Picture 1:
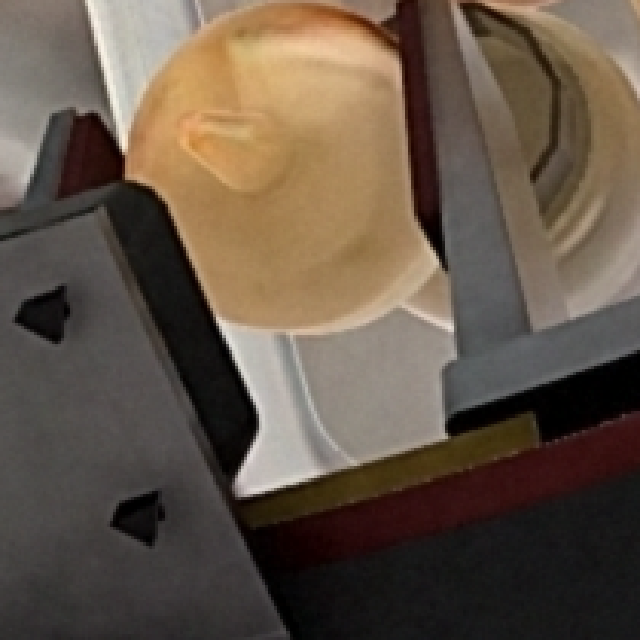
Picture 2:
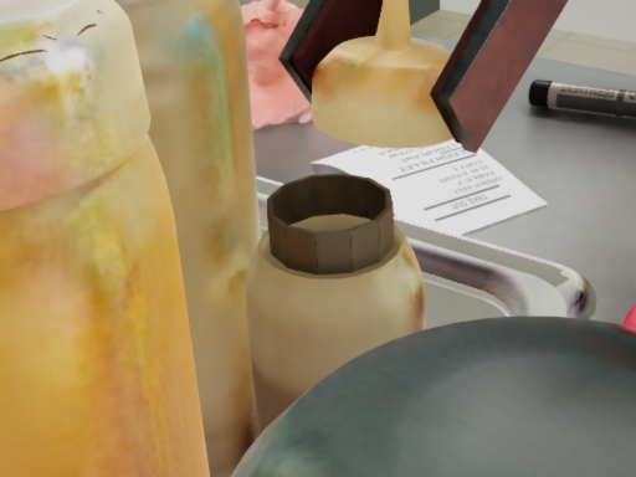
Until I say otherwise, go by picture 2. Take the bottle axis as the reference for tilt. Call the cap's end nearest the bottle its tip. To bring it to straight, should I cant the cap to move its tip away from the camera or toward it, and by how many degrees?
Tip away from the camera, 4°
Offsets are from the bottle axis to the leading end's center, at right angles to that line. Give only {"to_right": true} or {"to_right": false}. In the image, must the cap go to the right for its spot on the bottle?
{"to_right": false}
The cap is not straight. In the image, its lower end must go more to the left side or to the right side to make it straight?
right
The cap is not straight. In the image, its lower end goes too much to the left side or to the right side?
left
